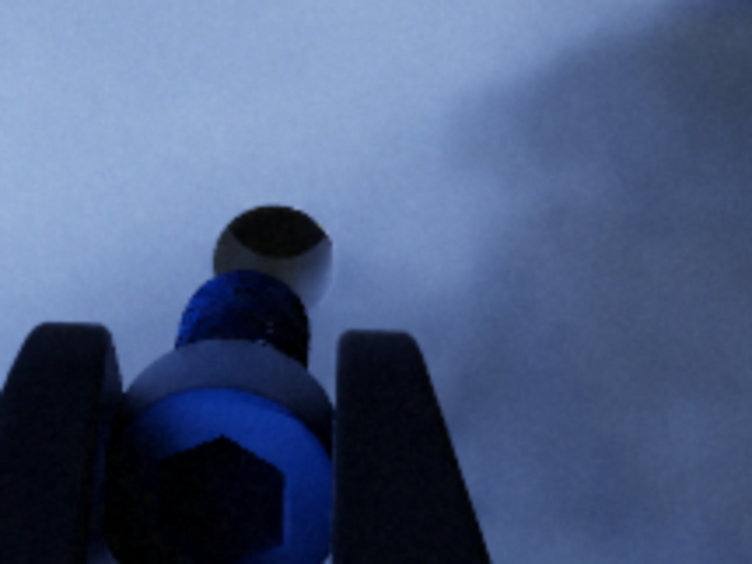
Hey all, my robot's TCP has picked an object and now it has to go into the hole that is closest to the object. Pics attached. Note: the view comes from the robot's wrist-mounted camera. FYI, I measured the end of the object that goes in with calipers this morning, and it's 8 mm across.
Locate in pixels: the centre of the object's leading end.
(245, 329)

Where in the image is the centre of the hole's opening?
(274, 263)

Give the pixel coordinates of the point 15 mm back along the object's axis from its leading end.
(232, 412)

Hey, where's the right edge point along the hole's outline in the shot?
(334, 269)

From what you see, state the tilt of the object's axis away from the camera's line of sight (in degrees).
18.5

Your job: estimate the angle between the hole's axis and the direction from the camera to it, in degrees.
19.4

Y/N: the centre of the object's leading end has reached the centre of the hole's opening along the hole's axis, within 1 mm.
no

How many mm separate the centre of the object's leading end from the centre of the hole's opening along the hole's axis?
28 mm

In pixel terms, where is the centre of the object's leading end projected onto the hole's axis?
(261, 412)

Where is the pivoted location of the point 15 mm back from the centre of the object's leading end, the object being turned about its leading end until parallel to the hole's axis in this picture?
(234, 425)

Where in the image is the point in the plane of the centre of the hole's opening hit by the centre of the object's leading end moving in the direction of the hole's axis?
(260, 191)

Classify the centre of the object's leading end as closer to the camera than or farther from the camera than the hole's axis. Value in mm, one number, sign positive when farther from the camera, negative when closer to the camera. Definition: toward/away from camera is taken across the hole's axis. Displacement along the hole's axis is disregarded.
-6

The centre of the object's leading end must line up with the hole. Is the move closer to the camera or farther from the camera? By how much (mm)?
6 mm farther

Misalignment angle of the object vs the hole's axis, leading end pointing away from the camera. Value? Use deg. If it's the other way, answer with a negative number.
2.7
